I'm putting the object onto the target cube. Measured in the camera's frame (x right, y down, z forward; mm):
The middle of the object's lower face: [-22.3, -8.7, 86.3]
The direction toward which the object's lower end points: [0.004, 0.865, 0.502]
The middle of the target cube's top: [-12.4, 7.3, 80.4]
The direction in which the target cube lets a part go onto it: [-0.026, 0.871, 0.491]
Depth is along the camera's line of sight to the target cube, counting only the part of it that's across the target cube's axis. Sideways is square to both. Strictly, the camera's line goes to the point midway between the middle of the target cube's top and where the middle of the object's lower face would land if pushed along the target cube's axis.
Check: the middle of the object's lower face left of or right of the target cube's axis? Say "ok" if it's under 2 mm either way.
left
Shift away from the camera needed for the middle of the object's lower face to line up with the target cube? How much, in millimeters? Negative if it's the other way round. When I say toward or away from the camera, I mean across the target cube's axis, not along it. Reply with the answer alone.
-15
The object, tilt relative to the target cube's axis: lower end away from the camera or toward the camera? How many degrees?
0°
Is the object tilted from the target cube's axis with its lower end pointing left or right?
right
